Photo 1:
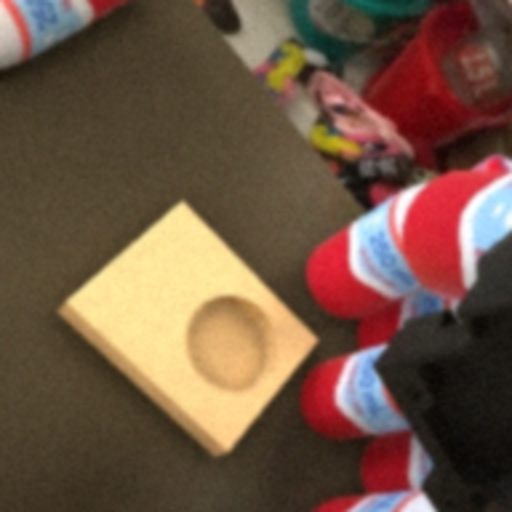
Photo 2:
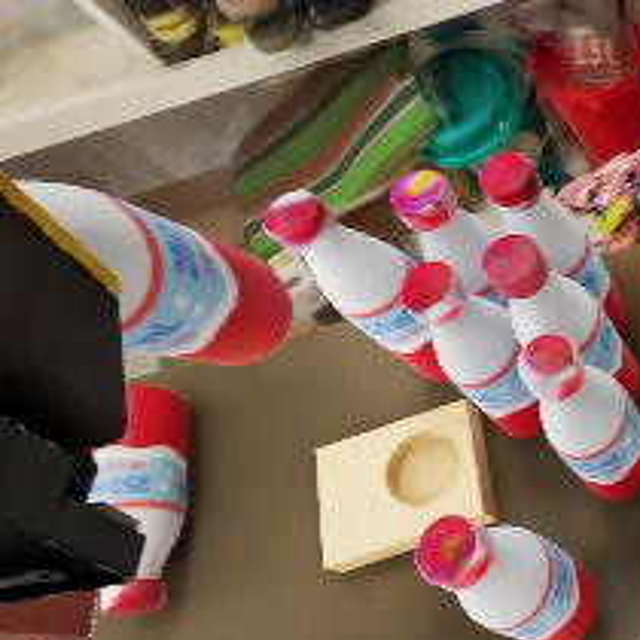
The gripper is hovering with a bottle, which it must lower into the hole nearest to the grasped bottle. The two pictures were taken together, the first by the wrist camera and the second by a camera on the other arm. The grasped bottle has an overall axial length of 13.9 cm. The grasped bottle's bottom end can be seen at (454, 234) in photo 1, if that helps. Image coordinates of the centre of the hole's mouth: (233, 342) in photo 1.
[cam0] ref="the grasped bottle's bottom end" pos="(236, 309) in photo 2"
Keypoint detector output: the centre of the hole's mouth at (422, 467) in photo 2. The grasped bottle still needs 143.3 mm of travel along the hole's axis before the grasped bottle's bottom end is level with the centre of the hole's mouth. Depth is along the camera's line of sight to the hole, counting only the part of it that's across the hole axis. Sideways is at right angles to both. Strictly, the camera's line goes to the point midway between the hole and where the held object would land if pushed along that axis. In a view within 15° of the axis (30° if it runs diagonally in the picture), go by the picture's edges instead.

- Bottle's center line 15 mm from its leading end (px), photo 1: (475, 237)
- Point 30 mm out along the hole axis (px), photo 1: (261, 326)
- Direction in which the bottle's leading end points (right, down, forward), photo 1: [-0.45, -0.14, 0.88]
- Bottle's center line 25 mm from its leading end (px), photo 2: (197, 298)
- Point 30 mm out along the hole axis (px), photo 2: (389, 451)
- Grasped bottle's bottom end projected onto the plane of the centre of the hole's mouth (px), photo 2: (437, 431)
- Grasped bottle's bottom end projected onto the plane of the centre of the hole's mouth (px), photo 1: (275, 332)
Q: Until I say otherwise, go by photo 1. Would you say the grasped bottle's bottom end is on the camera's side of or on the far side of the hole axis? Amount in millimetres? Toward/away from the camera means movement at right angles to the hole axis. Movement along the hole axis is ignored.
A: 22.8 mm to the far side
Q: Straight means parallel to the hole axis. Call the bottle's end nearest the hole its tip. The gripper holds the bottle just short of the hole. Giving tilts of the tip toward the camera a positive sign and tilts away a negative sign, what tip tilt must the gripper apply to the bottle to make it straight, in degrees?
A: +22°
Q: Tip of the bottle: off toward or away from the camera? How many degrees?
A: Away, 22°
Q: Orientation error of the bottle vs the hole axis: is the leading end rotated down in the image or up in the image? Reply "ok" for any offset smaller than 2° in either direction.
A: Up
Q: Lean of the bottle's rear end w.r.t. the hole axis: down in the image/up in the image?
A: Down
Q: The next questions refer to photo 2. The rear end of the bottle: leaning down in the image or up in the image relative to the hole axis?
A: Down
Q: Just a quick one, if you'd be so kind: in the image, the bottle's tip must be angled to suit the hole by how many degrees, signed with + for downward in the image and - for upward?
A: +10°
